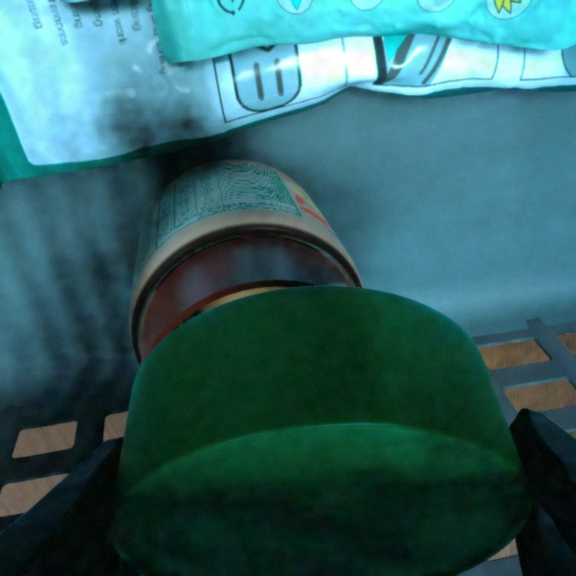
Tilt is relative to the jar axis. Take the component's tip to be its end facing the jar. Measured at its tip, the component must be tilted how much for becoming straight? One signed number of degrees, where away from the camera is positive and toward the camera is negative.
+11°

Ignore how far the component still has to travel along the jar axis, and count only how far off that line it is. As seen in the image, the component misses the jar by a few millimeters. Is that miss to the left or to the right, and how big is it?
To the right, 7.5 mm

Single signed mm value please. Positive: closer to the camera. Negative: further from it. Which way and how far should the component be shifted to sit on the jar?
-12.1

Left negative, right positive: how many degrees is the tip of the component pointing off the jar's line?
10°

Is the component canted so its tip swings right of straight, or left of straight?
Right

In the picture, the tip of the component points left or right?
right
